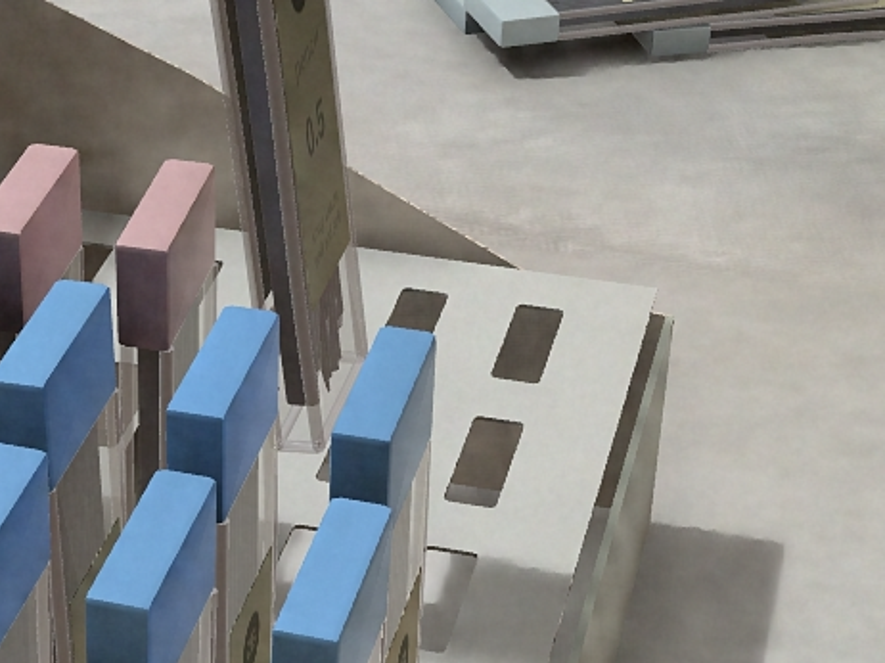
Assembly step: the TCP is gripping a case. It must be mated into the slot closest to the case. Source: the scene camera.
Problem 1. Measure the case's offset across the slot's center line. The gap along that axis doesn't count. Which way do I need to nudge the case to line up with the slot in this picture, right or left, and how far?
Left, 1.7 mm

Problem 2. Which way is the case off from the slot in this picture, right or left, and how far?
Right, 1.7 mm

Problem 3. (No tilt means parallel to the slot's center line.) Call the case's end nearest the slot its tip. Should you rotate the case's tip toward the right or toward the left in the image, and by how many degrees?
Toward the left, 7°
